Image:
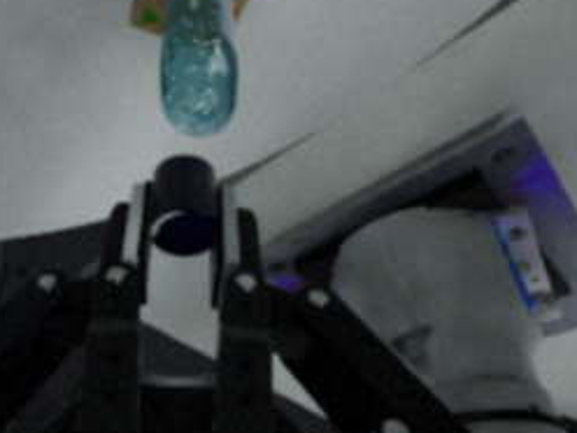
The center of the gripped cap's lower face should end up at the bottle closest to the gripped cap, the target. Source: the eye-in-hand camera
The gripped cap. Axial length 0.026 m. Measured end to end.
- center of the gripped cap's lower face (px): (184, 178)
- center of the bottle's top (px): (197, 93)
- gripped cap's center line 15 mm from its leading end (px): (184, 209)
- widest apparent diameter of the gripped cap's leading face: 64 px
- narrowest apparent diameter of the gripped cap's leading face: 47 px
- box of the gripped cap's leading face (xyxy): [152, 154, 216, 201]
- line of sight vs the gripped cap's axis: 42 deg
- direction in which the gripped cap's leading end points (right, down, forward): [0.01, -0.74, 0.68]
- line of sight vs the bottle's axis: 35 deg
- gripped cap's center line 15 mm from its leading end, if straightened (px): (183, 210)
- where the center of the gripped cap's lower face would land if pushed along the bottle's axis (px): (186, 110)

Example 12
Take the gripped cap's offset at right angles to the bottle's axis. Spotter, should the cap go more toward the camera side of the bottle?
Yes

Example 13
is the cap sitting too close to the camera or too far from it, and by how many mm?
too far from the camera, 7.8 mm

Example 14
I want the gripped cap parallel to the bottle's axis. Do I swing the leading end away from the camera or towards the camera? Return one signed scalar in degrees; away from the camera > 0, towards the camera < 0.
-2
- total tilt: 2 deg
